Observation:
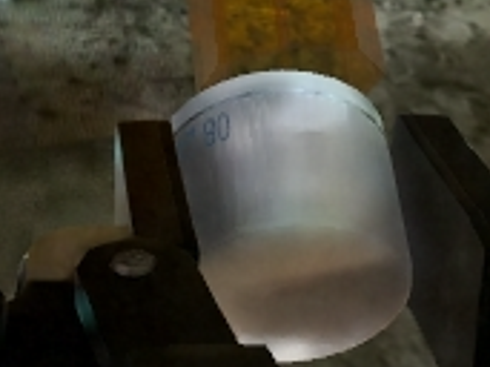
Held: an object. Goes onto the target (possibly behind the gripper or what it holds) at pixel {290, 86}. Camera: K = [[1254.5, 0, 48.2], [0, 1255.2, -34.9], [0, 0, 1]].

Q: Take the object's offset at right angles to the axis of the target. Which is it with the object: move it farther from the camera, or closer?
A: Move it closer to the camera, 3.4 mm.
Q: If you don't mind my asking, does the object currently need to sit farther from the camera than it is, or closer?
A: closer
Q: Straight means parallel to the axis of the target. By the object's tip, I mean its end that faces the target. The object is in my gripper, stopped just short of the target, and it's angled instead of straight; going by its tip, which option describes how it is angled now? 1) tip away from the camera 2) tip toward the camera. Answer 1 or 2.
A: 1
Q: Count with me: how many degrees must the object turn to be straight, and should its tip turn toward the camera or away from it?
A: 19 degrees, toward the camera.
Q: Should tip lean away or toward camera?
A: toward
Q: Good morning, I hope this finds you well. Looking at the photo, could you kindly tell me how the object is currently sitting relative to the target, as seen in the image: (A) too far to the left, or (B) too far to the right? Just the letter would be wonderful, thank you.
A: A
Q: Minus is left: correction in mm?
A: 3.9 mm
